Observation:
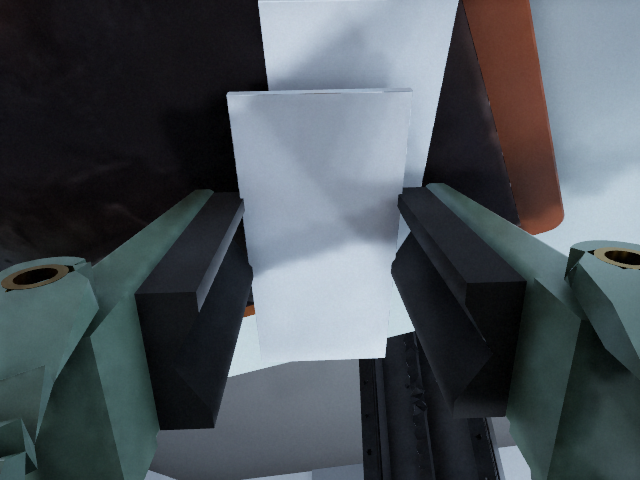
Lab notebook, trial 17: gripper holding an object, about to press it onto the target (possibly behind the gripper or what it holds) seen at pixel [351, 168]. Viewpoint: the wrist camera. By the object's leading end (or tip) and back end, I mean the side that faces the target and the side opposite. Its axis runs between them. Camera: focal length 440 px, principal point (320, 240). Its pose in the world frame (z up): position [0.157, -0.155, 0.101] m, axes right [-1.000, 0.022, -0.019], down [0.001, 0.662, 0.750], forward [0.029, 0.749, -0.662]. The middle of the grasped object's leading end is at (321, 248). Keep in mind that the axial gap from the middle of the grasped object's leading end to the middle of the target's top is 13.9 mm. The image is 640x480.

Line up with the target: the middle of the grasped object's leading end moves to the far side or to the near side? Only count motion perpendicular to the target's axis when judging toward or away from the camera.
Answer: Near side

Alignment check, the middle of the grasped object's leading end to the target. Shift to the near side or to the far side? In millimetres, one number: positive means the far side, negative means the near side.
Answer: -13.0

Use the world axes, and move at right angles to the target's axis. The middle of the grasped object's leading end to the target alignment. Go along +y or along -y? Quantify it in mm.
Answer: 13.1 mm -y

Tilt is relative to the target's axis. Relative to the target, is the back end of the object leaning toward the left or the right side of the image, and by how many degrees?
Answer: Toward the right side, 4 degrees

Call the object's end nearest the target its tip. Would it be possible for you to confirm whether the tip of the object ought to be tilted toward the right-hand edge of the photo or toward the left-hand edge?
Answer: It ought to be tilted toward the right-hand edge.

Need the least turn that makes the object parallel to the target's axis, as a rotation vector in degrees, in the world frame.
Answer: [-14, 3, 0]

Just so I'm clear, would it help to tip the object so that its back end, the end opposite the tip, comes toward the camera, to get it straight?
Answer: No

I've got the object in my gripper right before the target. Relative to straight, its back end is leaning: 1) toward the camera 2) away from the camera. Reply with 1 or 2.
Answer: 1

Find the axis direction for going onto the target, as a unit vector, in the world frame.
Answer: [0.00, 0.00, -1.00]

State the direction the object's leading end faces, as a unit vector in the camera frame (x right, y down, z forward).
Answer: [-0.04, -0.57, 0.82]

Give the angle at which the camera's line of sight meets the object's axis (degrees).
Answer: 36

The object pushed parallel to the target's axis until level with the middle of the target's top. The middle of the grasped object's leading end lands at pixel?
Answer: (322, 207)

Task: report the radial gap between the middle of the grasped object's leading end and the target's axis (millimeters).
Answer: 14.8
